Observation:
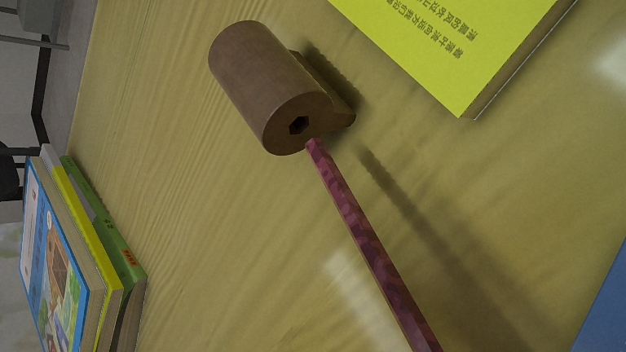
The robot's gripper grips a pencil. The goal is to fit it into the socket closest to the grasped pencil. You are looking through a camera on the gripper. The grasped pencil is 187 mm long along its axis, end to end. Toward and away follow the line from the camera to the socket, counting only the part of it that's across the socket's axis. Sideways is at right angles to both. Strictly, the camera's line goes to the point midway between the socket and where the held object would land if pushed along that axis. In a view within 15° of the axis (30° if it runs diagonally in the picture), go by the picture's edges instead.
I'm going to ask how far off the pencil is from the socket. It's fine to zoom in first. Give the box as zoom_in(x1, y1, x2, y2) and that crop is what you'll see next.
zoom_in(240, 100, 360, 220)
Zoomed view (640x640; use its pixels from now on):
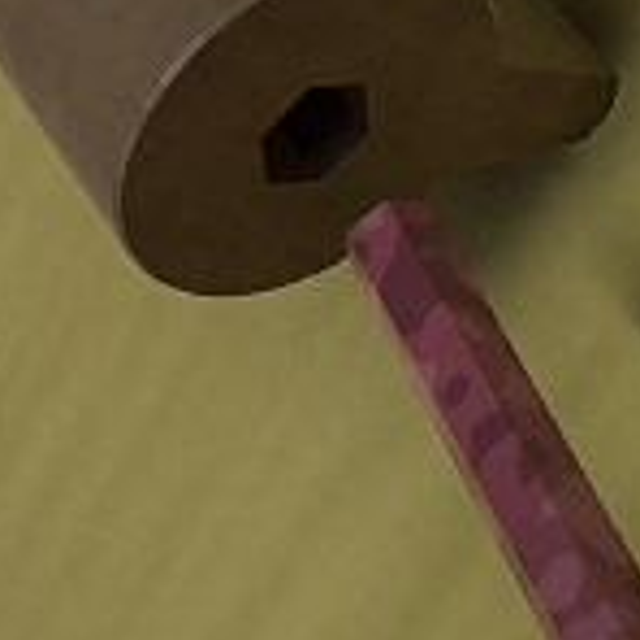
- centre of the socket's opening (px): (315, 134)
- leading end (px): (390, 235)
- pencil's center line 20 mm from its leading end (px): (507, 448)
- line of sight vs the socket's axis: 54°
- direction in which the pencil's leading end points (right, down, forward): [-0.37, -0.71, 0.59]
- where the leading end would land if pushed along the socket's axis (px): (325, 153)
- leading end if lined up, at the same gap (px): (381, 218)
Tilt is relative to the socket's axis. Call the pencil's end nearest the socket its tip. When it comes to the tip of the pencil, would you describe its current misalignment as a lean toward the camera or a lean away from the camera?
Away
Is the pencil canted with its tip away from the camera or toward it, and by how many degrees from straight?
Tip away from the camera, 8°
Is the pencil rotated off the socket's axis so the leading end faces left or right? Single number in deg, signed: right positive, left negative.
7
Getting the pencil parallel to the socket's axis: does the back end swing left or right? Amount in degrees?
7° right
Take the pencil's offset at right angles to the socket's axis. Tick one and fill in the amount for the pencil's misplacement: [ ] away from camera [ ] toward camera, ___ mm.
Away from camera, 2.4 mm
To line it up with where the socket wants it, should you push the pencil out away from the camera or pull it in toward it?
Pull in
